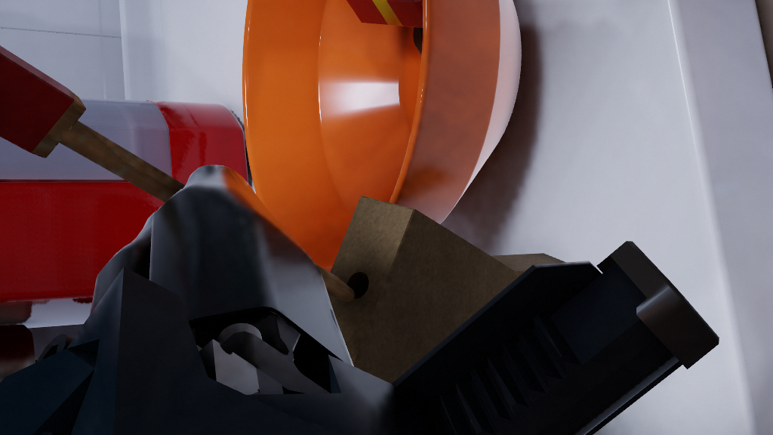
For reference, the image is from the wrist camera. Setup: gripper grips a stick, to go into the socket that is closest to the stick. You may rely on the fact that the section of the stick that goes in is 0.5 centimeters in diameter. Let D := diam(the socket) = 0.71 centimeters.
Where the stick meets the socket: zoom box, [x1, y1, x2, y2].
[300, 230, 400, 330]
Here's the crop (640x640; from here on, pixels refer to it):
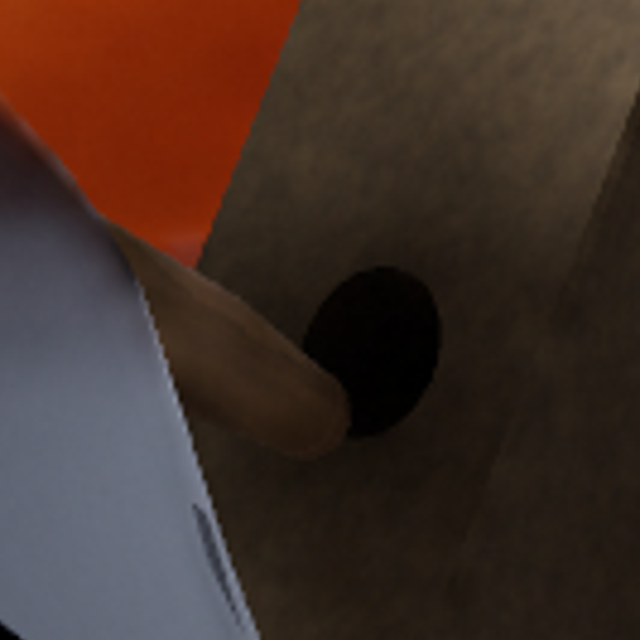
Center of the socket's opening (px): [369, 352]
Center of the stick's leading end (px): [331, 428]
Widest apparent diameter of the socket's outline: 179 px
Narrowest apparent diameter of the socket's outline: 134 px
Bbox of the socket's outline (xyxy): [299, 266, 440, 438]
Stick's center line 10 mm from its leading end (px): [182, 340]
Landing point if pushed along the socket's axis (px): [353, 437]
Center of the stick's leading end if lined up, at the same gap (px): [347, 342]
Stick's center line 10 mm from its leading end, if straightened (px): [174, 360]
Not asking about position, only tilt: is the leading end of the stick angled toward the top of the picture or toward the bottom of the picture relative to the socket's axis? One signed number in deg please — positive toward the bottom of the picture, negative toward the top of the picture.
+5
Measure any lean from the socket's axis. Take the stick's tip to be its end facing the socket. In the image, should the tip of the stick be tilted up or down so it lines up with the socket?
up
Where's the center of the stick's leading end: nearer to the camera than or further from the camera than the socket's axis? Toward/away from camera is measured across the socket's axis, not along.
Nearer
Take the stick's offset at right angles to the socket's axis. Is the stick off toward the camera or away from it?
toward
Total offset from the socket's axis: 3.5 mm
